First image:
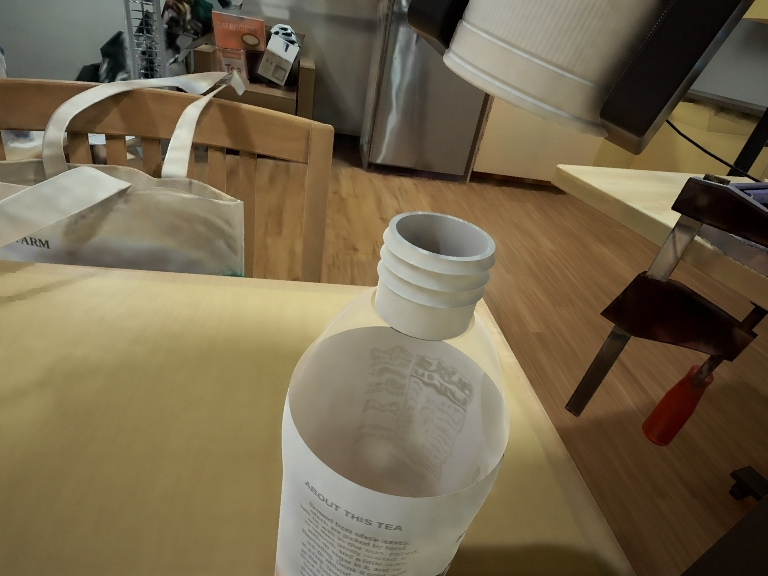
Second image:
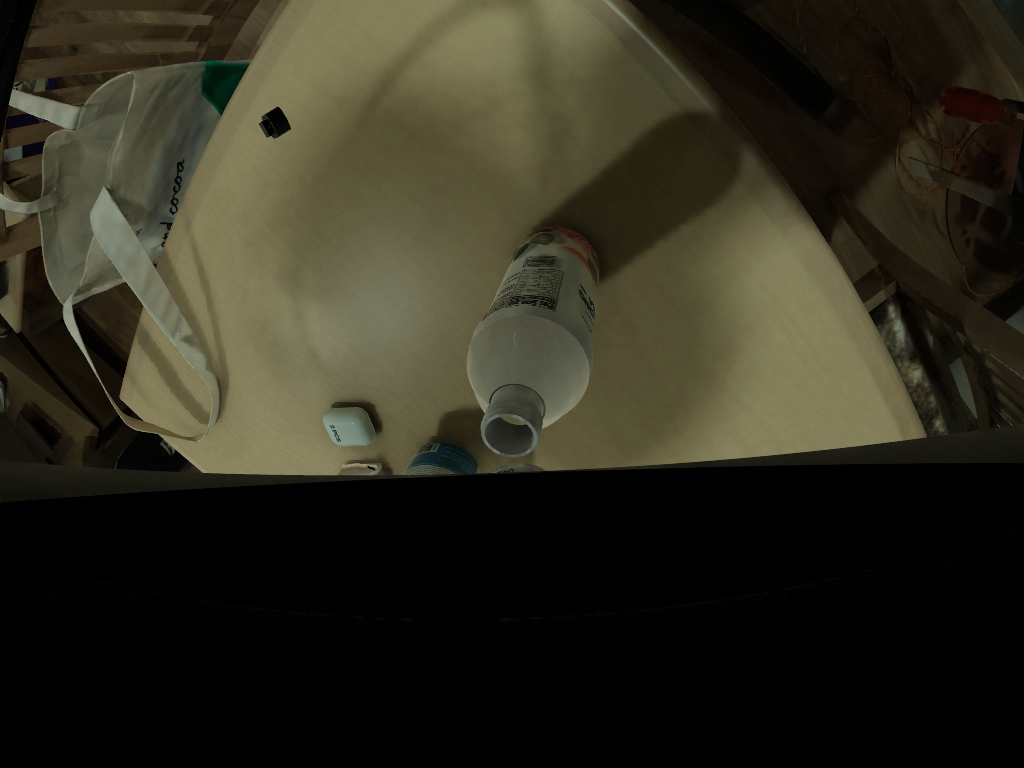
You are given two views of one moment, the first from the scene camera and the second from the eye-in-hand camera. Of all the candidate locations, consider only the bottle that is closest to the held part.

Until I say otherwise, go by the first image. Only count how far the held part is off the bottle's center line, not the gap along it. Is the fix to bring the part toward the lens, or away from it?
Away from the lens, 5.0 mm.
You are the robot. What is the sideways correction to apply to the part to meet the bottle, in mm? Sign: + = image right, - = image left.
-8.3 mm
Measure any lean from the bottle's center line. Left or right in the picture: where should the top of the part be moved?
Left
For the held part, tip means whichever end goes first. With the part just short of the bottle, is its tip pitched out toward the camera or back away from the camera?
Back away from the camera
